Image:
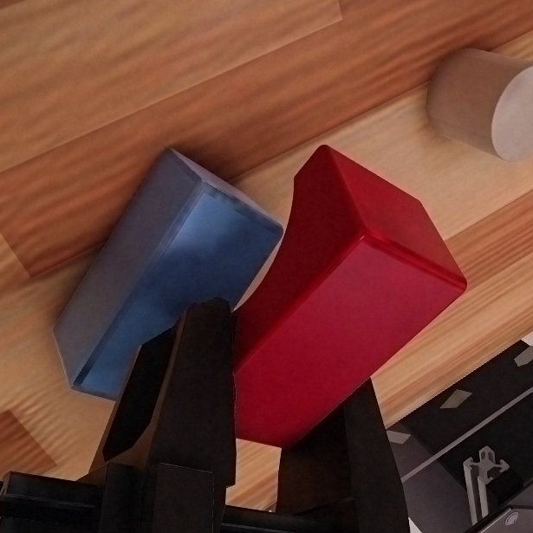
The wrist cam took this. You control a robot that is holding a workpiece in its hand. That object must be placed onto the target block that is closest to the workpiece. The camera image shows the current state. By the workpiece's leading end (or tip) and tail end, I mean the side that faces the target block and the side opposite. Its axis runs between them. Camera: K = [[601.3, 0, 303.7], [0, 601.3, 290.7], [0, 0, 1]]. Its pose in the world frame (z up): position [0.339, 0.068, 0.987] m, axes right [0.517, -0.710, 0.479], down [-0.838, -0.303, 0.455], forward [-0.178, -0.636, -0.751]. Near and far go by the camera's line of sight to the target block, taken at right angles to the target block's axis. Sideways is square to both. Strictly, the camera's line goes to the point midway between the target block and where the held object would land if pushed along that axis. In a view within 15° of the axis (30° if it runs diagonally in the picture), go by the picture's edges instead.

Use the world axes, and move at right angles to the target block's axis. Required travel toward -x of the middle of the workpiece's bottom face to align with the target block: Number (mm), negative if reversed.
23.8

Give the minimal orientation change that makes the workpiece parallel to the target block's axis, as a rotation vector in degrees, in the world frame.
[4, 20, 0]

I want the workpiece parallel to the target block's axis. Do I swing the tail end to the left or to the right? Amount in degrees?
Right, 20°

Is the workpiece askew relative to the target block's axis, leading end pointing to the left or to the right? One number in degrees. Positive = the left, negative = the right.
-20

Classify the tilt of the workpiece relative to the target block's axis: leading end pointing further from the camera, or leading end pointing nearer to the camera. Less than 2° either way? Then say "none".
Nearer

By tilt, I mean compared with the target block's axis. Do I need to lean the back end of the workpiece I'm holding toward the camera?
Yes.

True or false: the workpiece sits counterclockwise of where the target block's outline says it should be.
True.

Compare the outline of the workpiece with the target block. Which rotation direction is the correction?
Clockwise
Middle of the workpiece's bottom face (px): [289, 264]
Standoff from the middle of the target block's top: 12.5 mm
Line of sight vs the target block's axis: 35°
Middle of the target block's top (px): [182, 309]

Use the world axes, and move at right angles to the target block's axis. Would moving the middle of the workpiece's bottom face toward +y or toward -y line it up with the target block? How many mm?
+y, 11.5 mm
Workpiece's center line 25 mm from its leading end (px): [314, 344]

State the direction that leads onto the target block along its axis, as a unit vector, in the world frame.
[0.00, 0.00, -1.00]
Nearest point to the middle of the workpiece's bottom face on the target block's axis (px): [199, 335]
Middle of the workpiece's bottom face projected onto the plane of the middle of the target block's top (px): [266, 243]
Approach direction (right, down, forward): [-0.48, -0.45, 0.75]
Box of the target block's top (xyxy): [67, 180, 289, 417]
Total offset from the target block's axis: 26.5 mm
